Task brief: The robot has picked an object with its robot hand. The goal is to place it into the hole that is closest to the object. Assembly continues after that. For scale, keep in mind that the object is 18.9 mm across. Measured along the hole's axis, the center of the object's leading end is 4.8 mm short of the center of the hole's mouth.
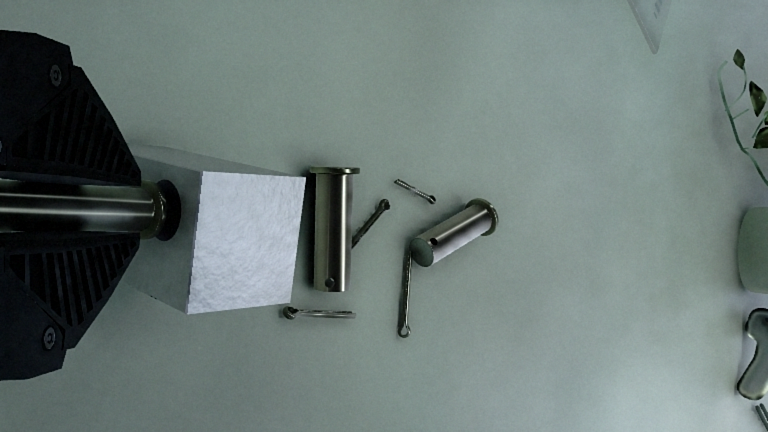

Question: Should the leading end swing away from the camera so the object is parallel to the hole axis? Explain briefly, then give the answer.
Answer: If it were straight, the object would be seen about 60° from end-on
It's seen about 49° from end-on
Its tail end leans 60 - 49 = 11° toward the camera, so its leading end points away from the camera
=> no
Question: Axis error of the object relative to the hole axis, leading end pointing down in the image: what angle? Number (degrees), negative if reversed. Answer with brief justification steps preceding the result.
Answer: Leading end at [147, 209]
30 mm back along its center line: [62, 207]
If it were straight, that would be at [51, 208]
The difference has a component of 1.3 px up in the image
At about 3.52 px/mm, that's 1.3 / 3.52 = 0.4 mm
Its tail end leans asin(0.4 / 30) = 1° that way, so its leading end points down in the image
=> 1
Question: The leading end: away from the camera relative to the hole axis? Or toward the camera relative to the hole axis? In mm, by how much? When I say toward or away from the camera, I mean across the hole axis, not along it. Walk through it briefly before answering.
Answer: Leading end at [147, 209], hole at [163, 210]
Gap along the axis ≈ 4.8 mm
Pushed straight in, it lands at [160, 210]
Its miss has a component of 2.9 px away from the camera
Scale that way ≈ 1.68 px/mm
Offset = 2.9 / 1.68 = 1.7 mm
=> 1.7 mm away
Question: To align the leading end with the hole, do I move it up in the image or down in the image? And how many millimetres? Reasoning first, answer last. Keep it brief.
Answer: Leading end at [147, 209], hole at [163, 210]
Gap along the axis ≈ 4.8 mm
Pushed straight in, it lands at [160, 210]
Its miss has a component of 0.3 px up in the image
Scale that way ≈ 3.1 px/mm
Offset = 0.3 / 3.1 = 0.1 mm
=> 0.1 mm down
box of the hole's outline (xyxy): [147, 179, 181, 241]
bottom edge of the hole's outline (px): [163, 241]
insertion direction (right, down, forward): [0.66, 0.00, 0.75]
